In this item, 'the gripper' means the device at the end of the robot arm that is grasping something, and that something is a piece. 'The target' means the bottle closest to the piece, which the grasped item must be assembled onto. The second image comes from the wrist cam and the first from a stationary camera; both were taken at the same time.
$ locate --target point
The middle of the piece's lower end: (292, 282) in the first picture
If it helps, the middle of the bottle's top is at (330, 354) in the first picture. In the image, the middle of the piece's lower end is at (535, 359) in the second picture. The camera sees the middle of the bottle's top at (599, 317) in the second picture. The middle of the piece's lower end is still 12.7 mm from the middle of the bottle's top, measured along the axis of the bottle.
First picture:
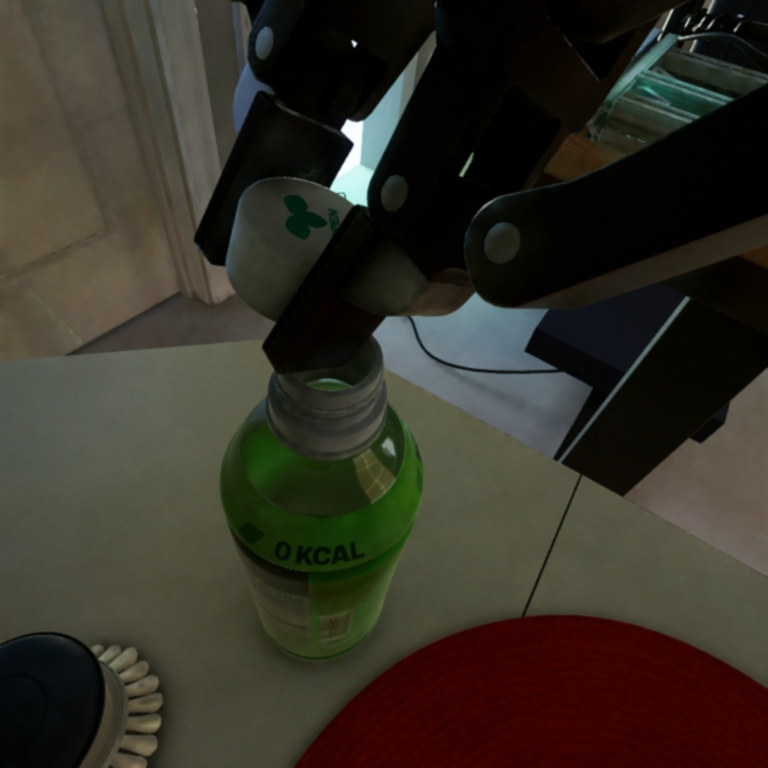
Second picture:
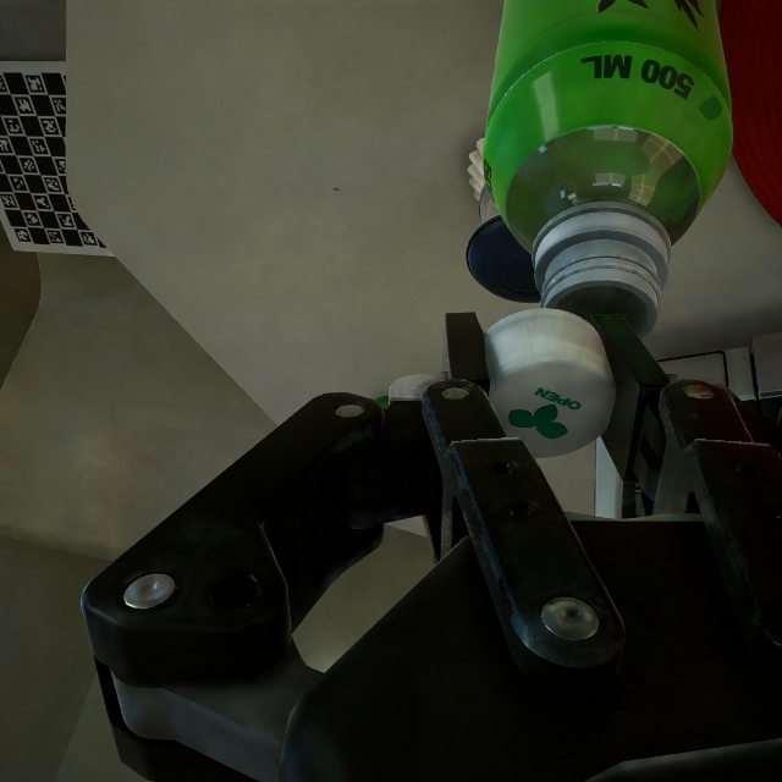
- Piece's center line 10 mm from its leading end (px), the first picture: (304, 247)
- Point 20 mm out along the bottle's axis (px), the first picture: (332, 289)
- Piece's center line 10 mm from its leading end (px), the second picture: (541, 389)
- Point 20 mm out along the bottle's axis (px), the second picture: (598, 389)
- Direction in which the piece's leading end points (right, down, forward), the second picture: [0.01, -0.67, 0.74]
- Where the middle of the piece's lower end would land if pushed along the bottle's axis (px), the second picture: (538, 316)
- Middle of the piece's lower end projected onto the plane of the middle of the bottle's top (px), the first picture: (294, 322)

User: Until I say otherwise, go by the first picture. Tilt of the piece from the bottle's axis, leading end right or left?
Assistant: Left

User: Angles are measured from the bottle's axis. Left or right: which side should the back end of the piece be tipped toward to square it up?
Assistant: Left

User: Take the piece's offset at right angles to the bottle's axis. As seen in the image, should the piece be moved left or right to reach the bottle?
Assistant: Right

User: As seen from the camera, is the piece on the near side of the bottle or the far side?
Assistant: far
